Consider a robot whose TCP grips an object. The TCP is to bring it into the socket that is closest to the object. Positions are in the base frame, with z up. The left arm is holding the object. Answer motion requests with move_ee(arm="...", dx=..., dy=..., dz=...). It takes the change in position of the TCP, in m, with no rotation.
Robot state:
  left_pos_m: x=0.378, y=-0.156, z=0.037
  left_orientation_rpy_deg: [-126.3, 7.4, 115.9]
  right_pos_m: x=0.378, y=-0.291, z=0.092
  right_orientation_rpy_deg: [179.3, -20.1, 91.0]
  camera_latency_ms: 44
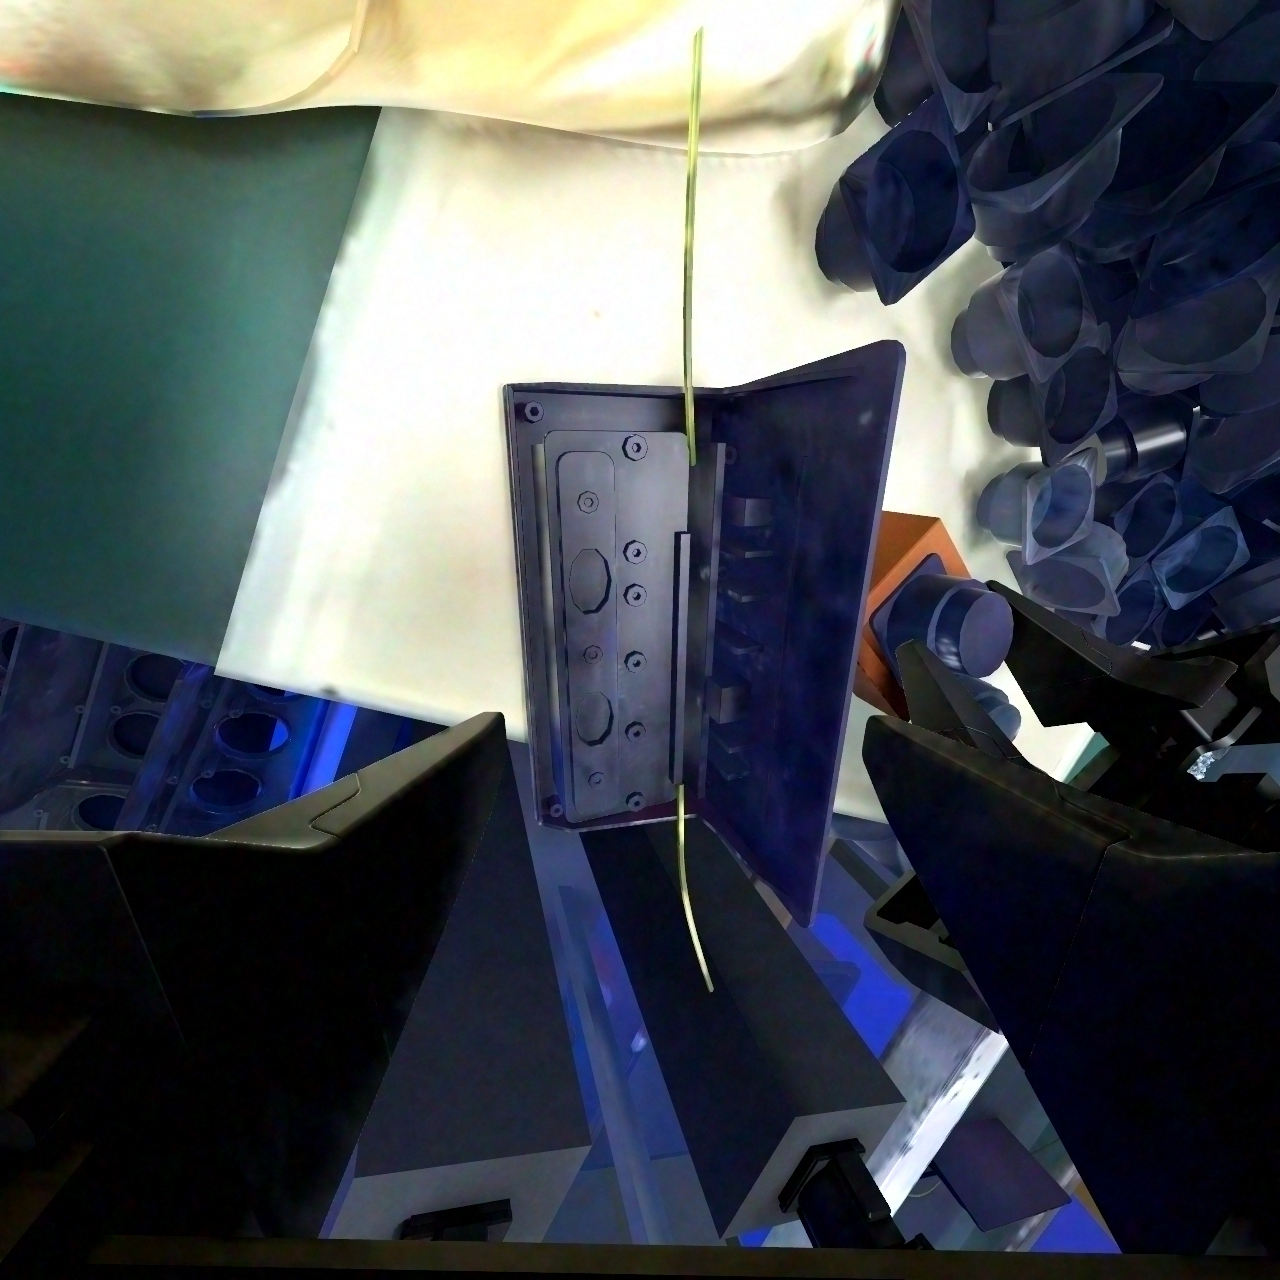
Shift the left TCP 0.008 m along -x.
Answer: move_ee(arm="left", dx=-0.008, dy=0.000, dz=0.000)
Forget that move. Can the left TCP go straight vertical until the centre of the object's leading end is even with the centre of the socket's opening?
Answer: move_ee(arm="left", dx=0.000, dy=0.000, dz=-0.006)
